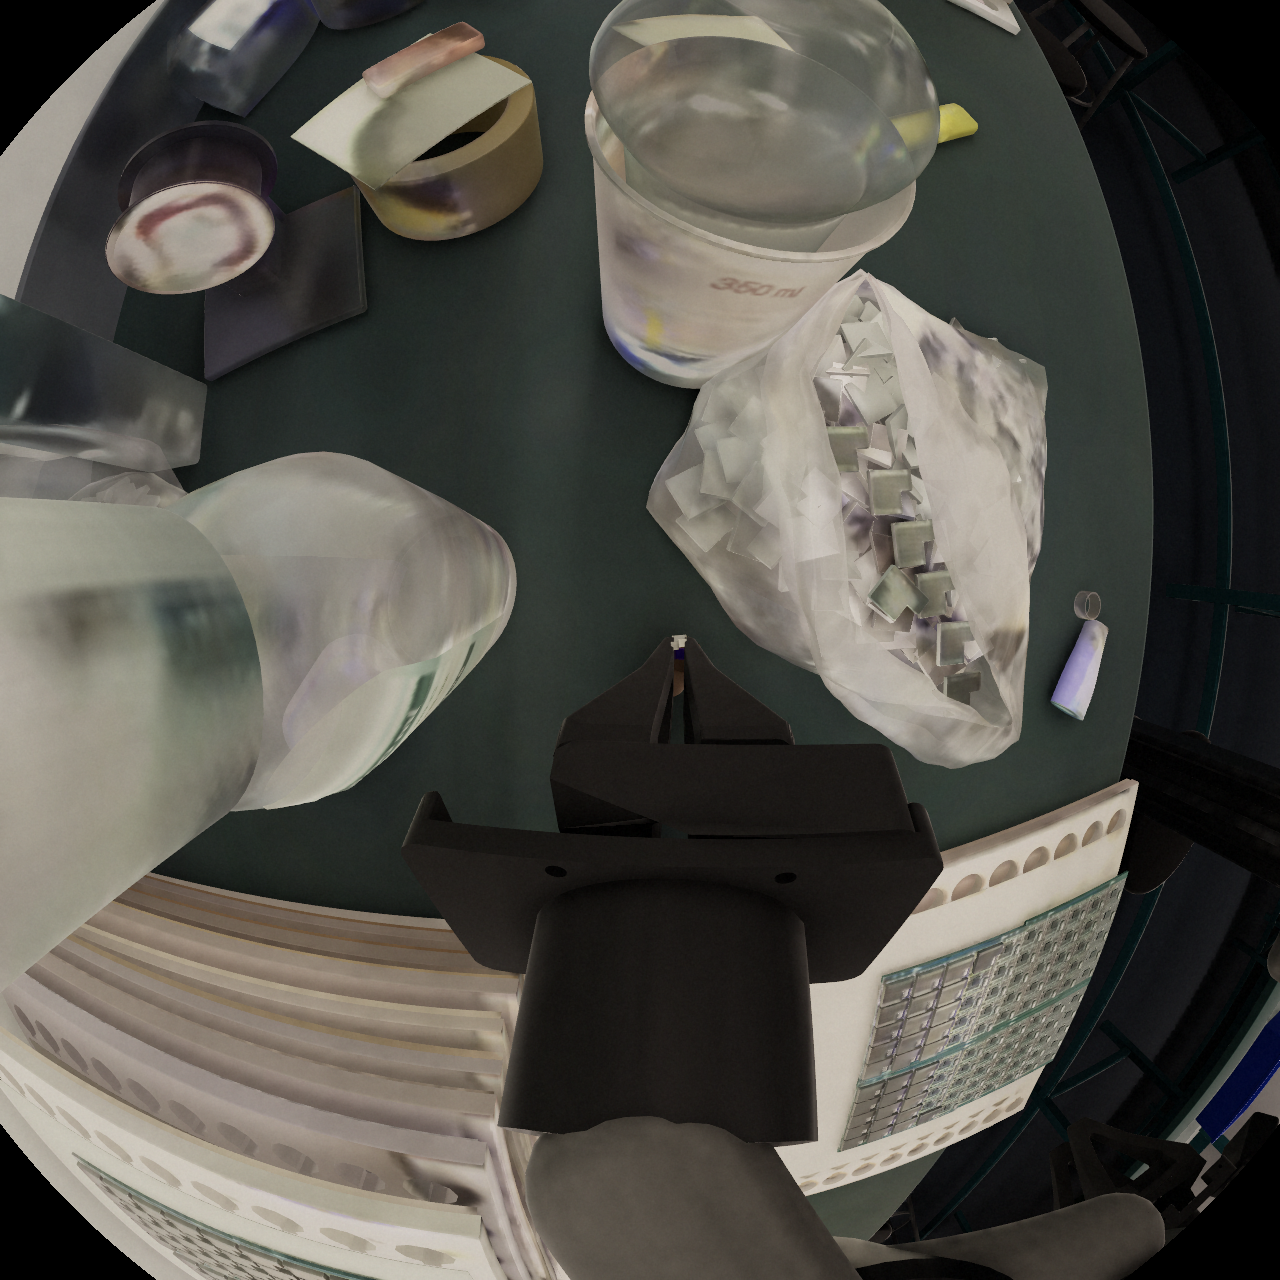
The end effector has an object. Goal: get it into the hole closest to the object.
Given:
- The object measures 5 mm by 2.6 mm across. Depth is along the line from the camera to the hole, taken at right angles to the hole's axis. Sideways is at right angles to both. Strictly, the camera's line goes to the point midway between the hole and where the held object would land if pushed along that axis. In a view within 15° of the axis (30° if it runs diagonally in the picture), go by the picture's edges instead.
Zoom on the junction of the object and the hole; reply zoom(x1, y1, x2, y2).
zoom(620, 580, 720, 680)
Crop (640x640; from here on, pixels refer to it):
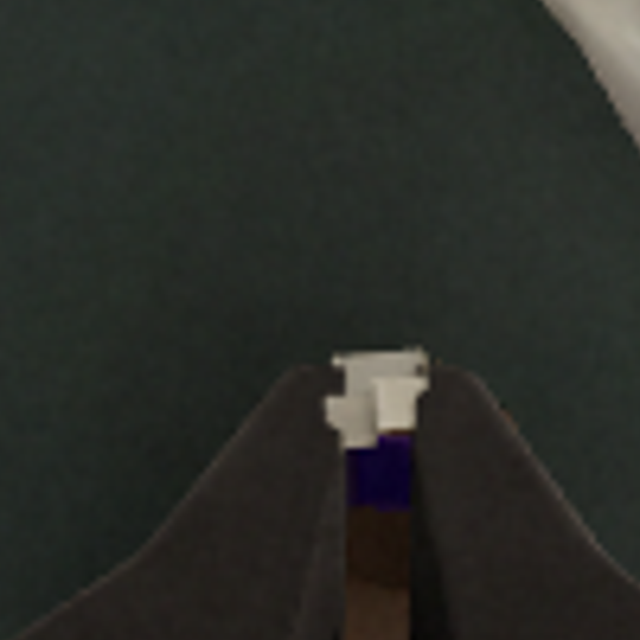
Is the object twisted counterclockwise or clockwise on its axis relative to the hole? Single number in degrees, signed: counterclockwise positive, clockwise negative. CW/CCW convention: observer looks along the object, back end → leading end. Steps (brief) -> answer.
Across its leading end, its midline runs from (334, 381) to (426, 372)
Matched to the hole, that would run from (333, 375) to (426, 378)
So it's rolled about 7° counterclockwise
Final answer: 7
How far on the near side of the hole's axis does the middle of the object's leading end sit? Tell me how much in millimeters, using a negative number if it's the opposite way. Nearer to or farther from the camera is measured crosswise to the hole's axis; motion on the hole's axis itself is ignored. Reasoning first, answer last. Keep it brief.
Leading end at (380, 376), hole at (409, 474)
Gap along the axis ≈ 7.2 mm
Pushed straight in, it lands at (358, 421)
Its miss has a component of 23.0 px to the far side
Scale that way ≈ 16.63 px/mm
Offset = 23.0 / 16.63 = 1.4 mm
Final answer: -1.4
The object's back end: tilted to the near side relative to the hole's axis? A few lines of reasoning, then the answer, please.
Leading end at (380, 376)
20 mm back along its center line: (377, 418)
If it were straight, that would be at (449, 235)
The difference has a component of 176.0 px to the near side
At about 18.82 px/mm, that's 176.0 / 18.82 = 9.4 mm
Its back end leans asin(9.4 / 20) = 28° that way, so its leading end points to the far side
Final answer: Yes
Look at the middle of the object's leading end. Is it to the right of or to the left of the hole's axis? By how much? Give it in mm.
Left, 3.9 mm
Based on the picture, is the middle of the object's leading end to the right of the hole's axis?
No
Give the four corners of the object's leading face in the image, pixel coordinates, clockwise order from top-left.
(331, 357), (424, 348), (428, 396), (336, 404)
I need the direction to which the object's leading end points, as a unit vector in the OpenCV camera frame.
[0.08, -0.10, 0.99]
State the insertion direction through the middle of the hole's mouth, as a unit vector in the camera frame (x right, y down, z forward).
[-0.10, 0.34, 0.93]
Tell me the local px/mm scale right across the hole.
17.9
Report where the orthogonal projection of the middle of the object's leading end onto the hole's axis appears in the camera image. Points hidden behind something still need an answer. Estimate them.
(433, 431)
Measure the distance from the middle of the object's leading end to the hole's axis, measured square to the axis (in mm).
4.2 mm
